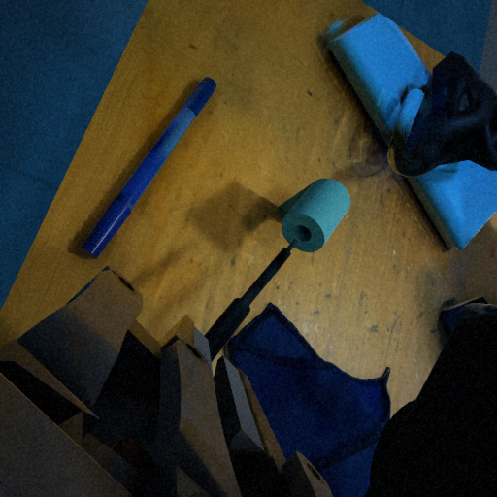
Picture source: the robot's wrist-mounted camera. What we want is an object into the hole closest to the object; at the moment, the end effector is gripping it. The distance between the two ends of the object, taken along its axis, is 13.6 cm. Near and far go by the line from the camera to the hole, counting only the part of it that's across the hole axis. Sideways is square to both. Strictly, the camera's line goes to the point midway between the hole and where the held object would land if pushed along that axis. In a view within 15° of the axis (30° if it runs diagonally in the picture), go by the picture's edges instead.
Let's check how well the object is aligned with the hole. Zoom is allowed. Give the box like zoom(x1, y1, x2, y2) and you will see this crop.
zoom(240, 200, 340, 300)
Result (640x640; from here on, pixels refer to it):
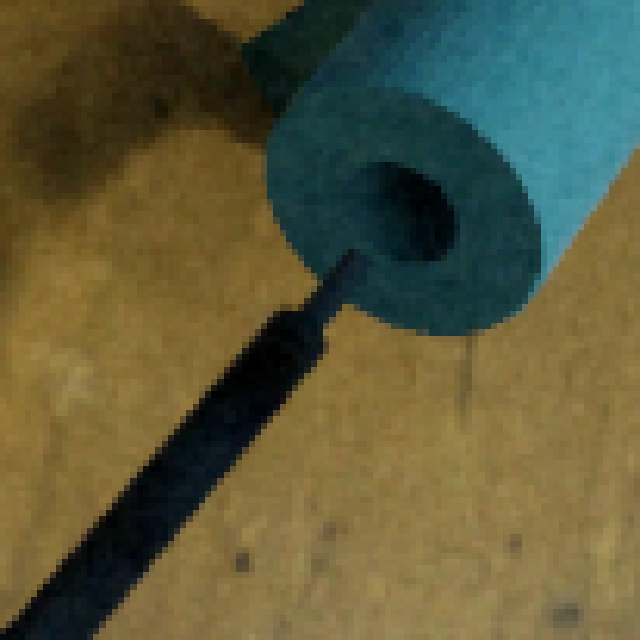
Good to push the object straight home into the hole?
Yes. It's lined up and straight, so guide it straight in.
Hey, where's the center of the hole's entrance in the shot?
(400, 213)
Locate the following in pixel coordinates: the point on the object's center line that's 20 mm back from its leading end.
(225, 427)
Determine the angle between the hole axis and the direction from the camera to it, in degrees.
45
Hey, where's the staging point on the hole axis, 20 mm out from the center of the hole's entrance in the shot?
(277, 373)
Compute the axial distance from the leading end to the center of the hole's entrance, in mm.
6.5
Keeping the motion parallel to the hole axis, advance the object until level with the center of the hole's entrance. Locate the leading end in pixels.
(396, 212)
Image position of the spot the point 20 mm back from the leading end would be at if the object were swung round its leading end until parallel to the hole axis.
(230, 429)
